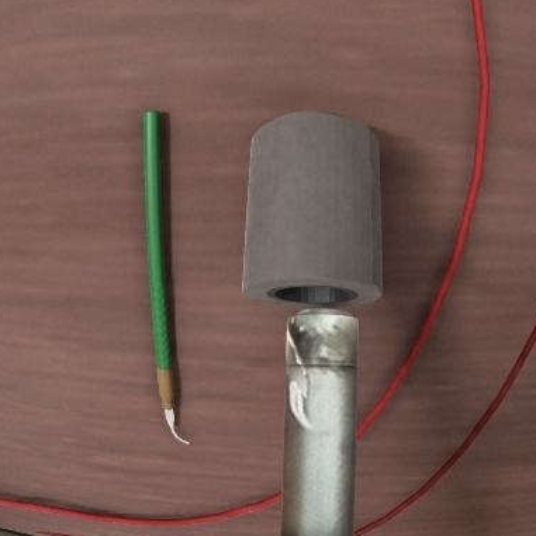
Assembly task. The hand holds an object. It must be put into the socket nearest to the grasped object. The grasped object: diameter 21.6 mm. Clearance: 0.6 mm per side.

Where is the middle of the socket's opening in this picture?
(312,295)

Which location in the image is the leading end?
(323,312)

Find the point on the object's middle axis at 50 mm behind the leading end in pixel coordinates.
(318,476)

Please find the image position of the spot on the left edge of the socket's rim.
(273,294)

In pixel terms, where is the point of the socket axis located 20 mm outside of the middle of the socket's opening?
(311,362)

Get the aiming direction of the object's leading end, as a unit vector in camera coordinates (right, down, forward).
[0.03, -0.96, 0.27]

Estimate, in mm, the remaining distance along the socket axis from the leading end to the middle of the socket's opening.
4 mm

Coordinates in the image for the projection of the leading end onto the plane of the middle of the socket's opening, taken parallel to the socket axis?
(323,298)

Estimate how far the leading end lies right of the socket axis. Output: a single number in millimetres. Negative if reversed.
3
